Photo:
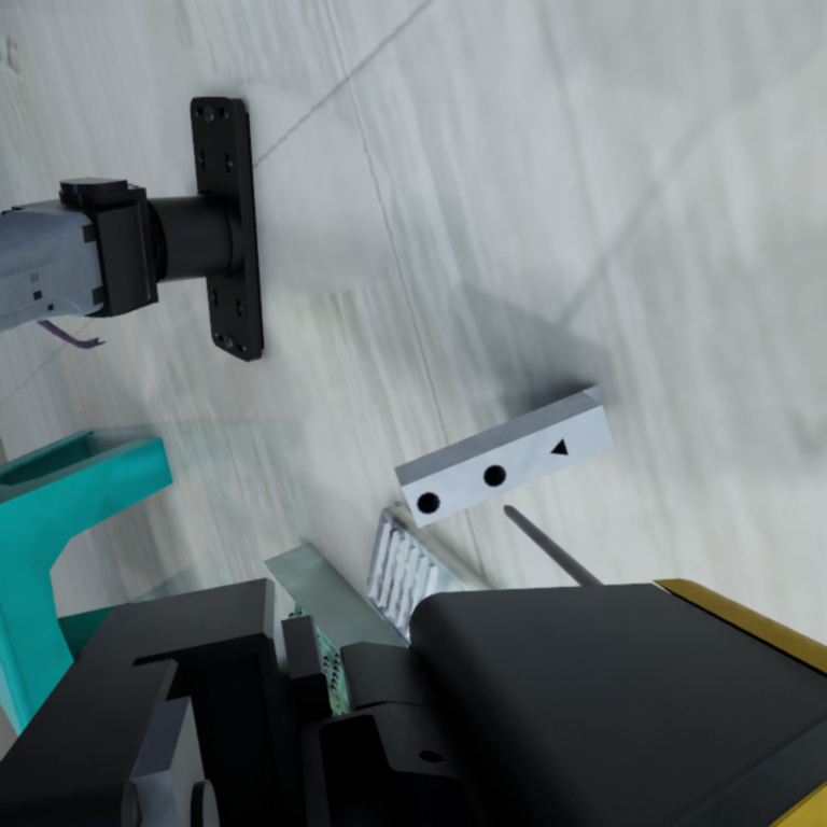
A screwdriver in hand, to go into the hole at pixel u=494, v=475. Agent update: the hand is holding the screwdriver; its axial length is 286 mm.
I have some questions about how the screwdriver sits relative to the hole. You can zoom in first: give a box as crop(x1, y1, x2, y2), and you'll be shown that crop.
crop(450, 420, 600, 570)
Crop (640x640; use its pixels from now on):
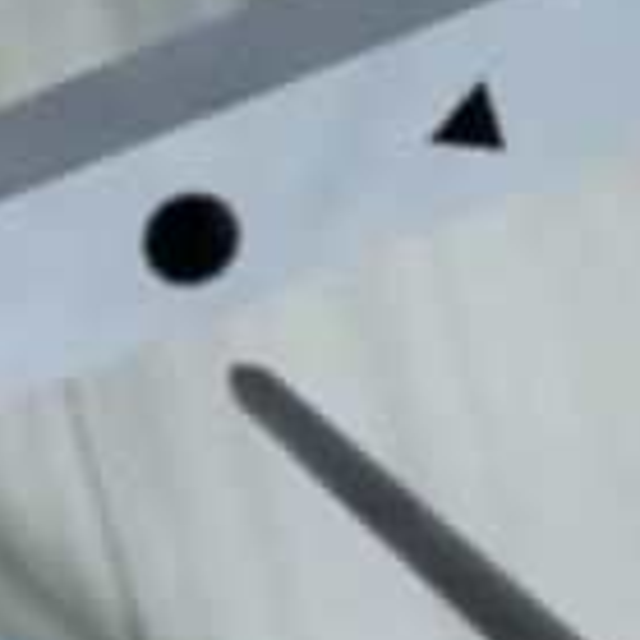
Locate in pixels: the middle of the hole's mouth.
[191, 239]
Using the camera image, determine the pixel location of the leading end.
[234, 371]
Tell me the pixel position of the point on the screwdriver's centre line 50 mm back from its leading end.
[365, 488]
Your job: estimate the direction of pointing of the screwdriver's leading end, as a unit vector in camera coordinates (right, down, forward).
[-0.10, -0.07, 0.99]
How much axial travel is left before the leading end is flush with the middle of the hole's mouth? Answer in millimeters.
0.4 mm
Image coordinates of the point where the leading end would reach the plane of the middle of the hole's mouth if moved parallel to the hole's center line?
[233, 369]
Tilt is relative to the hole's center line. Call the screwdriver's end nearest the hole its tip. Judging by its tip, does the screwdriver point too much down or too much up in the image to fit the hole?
down
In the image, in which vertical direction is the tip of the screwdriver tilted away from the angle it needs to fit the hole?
Down
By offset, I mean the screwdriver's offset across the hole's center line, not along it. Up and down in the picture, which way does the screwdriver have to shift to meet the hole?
Up
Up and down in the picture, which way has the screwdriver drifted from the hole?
Down
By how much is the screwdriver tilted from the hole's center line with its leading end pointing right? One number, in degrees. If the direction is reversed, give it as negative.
3
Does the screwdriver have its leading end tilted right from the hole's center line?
yes
